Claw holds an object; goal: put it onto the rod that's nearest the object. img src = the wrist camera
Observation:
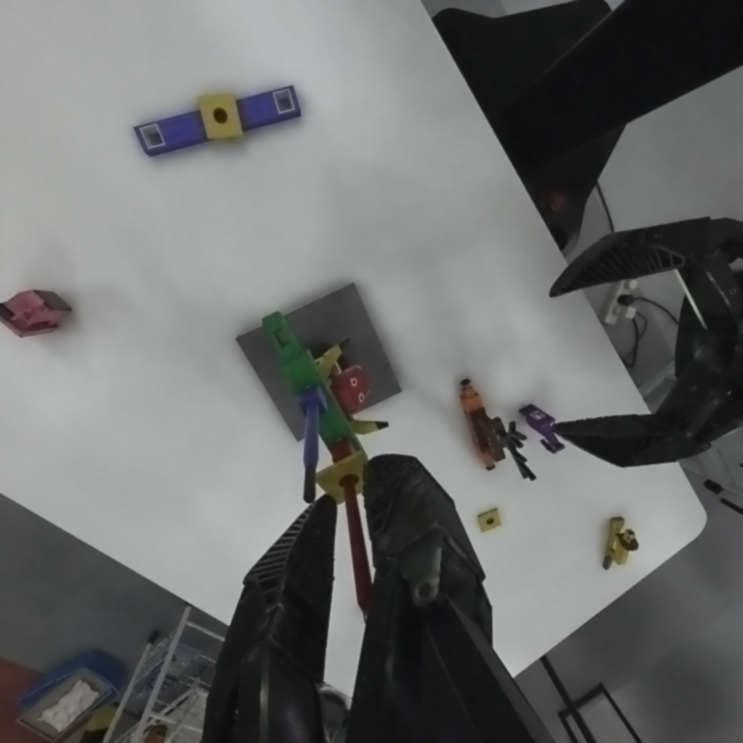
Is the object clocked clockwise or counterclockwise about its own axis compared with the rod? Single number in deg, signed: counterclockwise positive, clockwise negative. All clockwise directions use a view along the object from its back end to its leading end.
1
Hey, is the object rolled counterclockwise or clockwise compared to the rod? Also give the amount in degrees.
Counterclockwise, 1°
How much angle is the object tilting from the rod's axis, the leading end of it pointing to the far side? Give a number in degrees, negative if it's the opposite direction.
-16
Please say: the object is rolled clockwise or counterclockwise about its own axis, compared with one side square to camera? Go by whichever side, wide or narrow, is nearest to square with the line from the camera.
Counterclockwise
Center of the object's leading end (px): [347, 476]
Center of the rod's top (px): [345, 464]
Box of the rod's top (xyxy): [331, 451, 359, 477]
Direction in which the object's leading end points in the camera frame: [-0.27, -0.52, 0.81]
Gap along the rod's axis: 12 mm
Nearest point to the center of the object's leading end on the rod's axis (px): [347, 476]
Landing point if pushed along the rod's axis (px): [346, 464]
